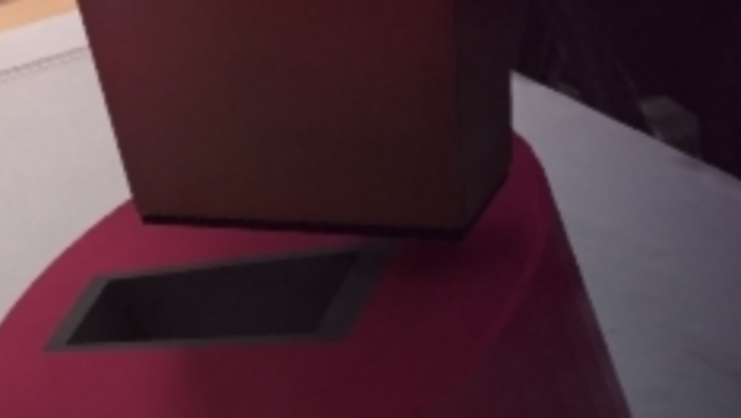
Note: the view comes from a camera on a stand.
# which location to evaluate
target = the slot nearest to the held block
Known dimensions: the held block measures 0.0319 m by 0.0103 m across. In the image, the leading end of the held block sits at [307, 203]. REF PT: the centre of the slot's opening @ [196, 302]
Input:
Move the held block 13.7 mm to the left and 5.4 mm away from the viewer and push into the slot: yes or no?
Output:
No. Swing the held block's rear end 14.7° to the left, pivoting on its leading end. Then make that move, and push it straight in.
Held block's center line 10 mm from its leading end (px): [291, 104]
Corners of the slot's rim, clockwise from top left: [108, 280], [361, 249], [314, 333], [64, 345]
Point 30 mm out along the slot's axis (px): [48, 70]
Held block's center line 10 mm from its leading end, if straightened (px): [262, 118]
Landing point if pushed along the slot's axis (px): [334, 255]
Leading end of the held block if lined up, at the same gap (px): [167, 257]
